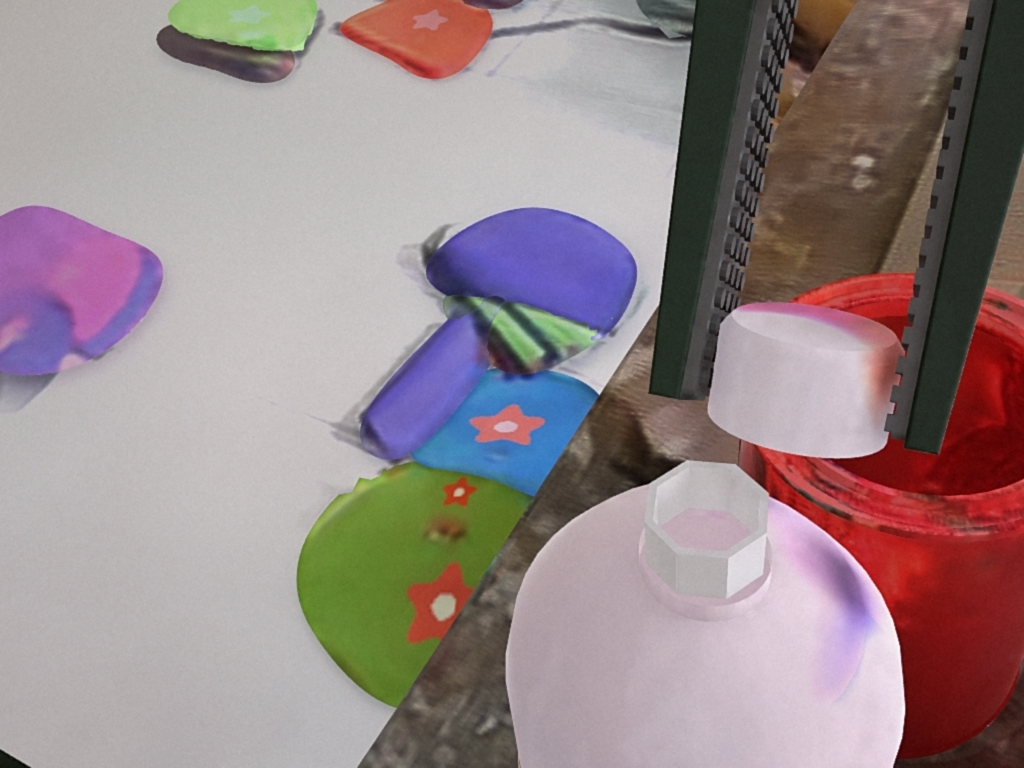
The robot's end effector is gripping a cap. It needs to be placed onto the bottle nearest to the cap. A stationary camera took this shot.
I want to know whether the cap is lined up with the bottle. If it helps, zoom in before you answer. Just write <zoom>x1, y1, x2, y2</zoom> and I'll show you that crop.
<zoom>594, 290, 1024, 720</zoom>
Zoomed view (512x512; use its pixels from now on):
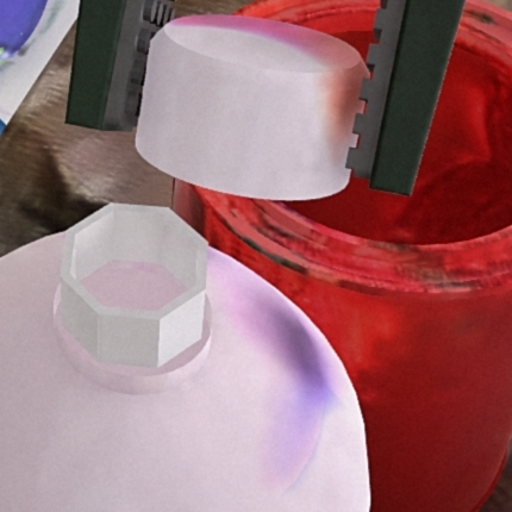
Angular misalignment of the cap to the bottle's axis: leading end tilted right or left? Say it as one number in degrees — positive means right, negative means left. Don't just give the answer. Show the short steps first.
Leading end at [240, 157]
10 mm back along its center line: [252, 85]
If it were straight, that would be at [246, 104]
The difference has a component of 6.2 px right
At about 8.13 px/mm, that's 6.2 / 8.13 = 0.8 mm
Its rear end leans asin(0.8 / 10) = 5° that way, so its leading end points left
Final answer: -5
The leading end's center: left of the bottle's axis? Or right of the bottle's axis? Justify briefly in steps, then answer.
Leading end at [240, 157], bottle at [134, 258]
Gap along the axis ≈ 26.7 mm
Pushed straight on, it lands at [226, 282]
Its miss has a component of 93.8 px right
Scale that way ≈ 7.0 px/mm
Offset = 93.8 / 7.0 = 13.4 mm
Final answer: right
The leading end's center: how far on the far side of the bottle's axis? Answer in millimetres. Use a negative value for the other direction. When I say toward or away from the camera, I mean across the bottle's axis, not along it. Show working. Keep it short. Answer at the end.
Leading end at [240, 157], bottle at [134, 258]
Gap along the axis ≈ 26.7 mm
Pushed straight on, it lands at [226, 282]
Its miss has a component of 15.4 px toward the camera
Scale that way ≈ 5.43 px/mm
Offset = 15.4 / 5.43 = 2.8 mm
Final answer: -2.8
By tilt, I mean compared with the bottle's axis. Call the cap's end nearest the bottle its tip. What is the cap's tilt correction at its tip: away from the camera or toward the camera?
The tip needs 27° away from the camera.
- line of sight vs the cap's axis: 70 degrees
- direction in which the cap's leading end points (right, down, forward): [-0.07, 0.94, 0.34]
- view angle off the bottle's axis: 38 degrees
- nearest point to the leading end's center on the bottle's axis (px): [138, 134]
